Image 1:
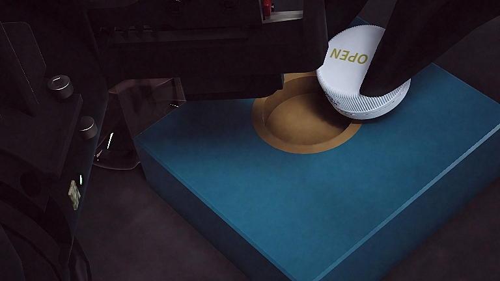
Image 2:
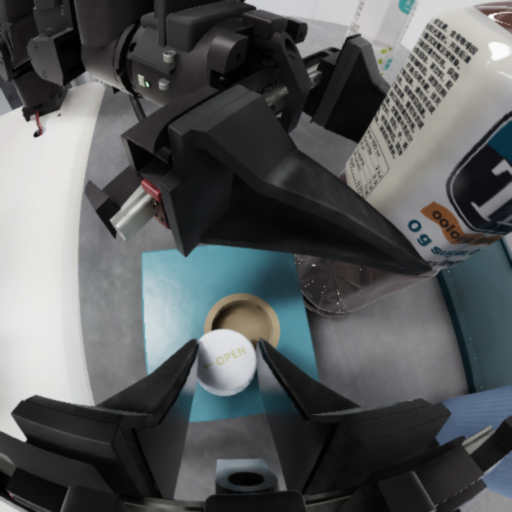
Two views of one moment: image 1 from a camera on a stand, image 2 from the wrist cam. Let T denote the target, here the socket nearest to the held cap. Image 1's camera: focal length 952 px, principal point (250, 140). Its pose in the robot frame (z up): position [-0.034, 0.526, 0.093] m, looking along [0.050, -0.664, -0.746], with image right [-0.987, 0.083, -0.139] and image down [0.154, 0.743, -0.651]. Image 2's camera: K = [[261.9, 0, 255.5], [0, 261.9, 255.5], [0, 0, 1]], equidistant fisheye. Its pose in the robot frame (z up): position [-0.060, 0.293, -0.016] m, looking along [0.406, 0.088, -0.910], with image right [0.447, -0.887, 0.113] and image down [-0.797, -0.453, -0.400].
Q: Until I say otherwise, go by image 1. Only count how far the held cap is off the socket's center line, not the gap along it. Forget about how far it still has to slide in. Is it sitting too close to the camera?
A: No
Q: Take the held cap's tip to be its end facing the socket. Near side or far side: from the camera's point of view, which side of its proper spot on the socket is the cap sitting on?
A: Far side
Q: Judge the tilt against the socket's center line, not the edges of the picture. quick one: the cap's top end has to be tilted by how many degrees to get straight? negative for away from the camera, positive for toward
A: -8°
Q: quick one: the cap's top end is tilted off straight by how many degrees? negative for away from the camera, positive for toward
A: +8°
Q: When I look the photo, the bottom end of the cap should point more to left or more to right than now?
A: left
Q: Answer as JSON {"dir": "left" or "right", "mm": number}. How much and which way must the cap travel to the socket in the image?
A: {"dir": "left", "mm": 22.2}
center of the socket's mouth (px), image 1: (308, 109)
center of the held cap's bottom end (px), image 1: (369, 83)
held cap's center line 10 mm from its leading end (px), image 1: (361, 67)
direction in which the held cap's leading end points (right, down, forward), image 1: [0.38, 0.50, 0.78]
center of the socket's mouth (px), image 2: (242, 329)
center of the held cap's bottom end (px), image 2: (223, 366)
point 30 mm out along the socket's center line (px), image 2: (246, 320)
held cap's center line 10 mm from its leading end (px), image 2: (224, 361)
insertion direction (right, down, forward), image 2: [-0.11, 0.40, 0.91]
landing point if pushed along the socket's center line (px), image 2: (224, 366)
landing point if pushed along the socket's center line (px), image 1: (370, 98)
